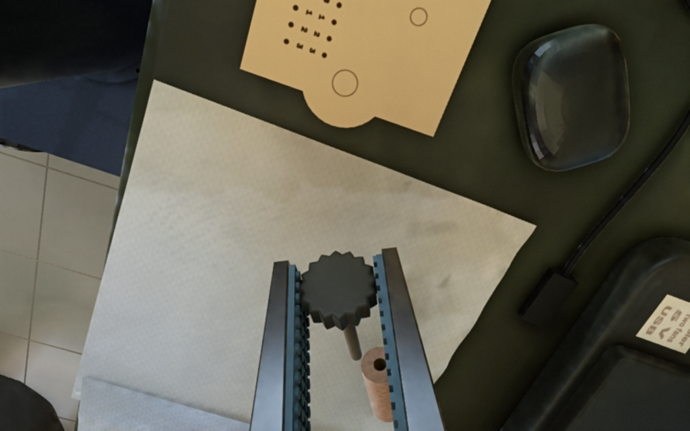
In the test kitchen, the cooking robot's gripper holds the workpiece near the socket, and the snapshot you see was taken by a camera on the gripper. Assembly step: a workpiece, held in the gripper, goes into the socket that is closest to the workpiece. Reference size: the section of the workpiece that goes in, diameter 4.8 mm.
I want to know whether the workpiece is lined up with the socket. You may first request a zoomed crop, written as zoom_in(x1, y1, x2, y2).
zoom_in(300, 280, 430, 410)
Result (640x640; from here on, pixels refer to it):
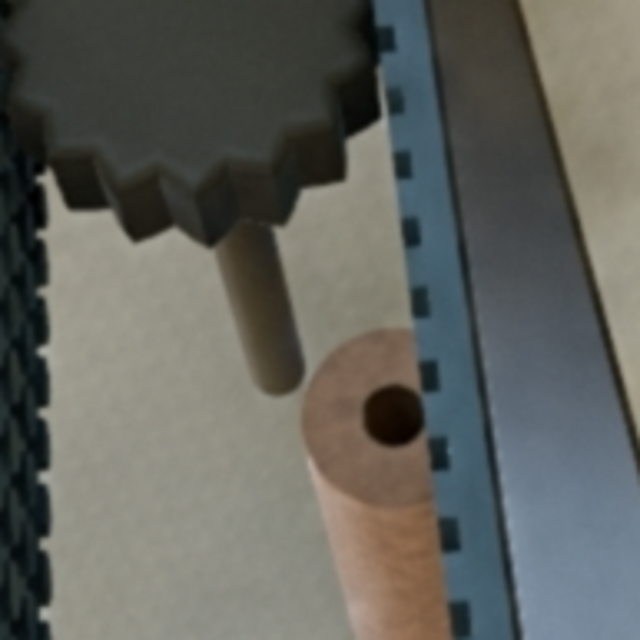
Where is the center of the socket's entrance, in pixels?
[394, 415]
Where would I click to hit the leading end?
[278, 370]
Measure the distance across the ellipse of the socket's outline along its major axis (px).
63 px
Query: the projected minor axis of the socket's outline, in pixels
61 px
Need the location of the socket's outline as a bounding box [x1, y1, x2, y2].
[363, 385, 425, 446]
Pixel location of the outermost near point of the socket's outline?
[401, 445]
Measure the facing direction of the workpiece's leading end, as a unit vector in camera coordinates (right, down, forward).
[0.12, 0.62, 0.78]
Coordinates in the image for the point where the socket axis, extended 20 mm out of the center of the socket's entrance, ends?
[377, 322]
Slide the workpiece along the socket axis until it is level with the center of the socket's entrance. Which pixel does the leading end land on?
[308, 481]
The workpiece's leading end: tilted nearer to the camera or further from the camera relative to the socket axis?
Further
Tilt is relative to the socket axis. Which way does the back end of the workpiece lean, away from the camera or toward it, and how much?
Toward the camera, 3 degrees.
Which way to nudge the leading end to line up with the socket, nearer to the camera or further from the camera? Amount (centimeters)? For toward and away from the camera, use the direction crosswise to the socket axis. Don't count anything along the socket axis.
Further, 0.42 cm
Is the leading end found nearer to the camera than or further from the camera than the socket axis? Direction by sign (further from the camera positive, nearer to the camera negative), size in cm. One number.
-0.42
